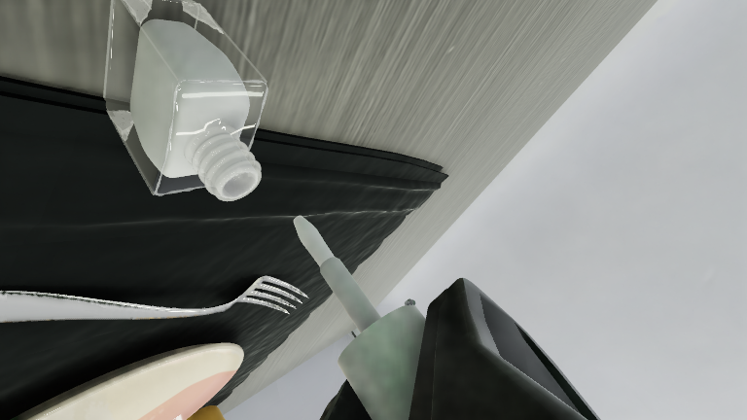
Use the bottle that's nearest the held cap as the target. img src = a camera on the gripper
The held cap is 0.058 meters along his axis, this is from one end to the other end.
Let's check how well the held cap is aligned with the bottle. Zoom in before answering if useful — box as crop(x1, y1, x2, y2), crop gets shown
crop(170, 100, 450, 380)
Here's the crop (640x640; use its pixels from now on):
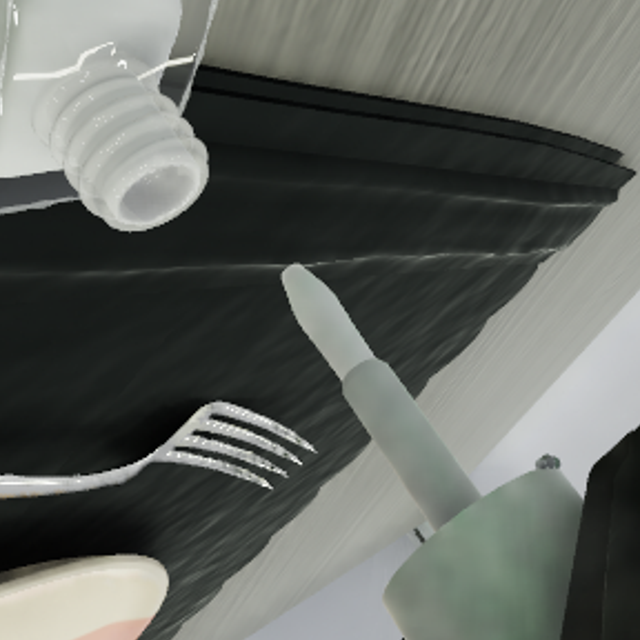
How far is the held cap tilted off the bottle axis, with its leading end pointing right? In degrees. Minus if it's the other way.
1
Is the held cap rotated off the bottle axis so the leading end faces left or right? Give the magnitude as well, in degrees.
1 degree right
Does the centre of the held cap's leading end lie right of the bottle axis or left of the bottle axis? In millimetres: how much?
5.4 mm right
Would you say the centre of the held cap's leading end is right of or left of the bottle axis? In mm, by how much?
5.4 mm right
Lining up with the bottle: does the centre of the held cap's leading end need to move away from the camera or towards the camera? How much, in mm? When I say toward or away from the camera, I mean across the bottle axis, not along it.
1.7 mm away
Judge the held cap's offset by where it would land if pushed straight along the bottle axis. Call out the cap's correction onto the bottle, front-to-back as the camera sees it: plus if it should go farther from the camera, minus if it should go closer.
+1.7 mm
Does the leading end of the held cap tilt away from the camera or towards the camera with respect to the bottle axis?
away
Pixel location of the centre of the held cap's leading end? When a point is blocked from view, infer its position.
x=291, y=273
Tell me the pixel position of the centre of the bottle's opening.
x=159, y=195
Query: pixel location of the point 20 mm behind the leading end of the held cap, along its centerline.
x=419, y=458
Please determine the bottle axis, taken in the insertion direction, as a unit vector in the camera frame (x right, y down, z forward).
[-0.60, -0.74, 0.31]
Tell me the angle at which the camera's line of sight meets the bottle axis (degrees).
58
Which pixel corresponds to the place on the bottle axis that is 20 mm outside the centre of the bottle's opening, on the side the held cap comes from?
x=277, y=365
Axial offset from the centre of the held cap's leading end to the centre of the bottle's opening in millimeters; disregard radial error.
14.5 mm
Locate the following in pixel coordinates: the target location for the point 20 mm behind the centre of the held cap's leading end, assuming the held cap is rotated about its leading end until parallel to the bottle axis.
x=429, y=461
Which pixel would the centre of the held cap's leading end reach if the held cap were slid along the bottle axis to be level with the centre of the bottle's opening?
x=205, y=153
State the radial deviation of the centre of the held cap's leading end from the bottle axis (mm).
5.7
